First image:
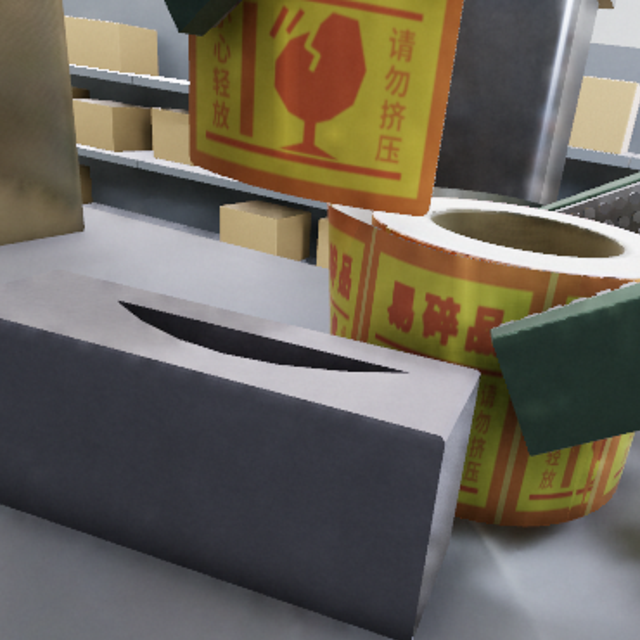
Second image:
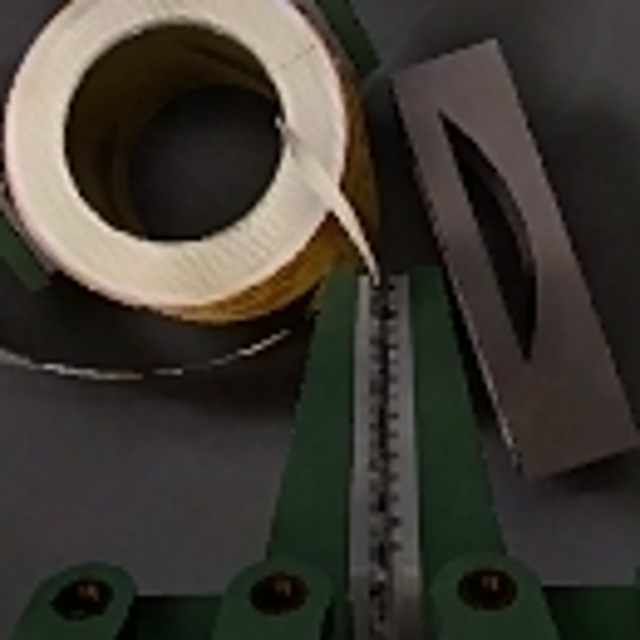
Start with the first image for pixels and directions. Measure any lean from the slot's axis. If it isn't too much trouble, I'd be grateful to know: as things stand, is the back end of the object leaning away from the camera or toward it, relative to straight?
Toward

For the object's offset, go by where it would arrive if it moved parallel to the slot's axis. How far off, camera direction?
29.4 mm too far from the camera.

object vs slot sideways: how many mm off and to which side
8.4 mm, right
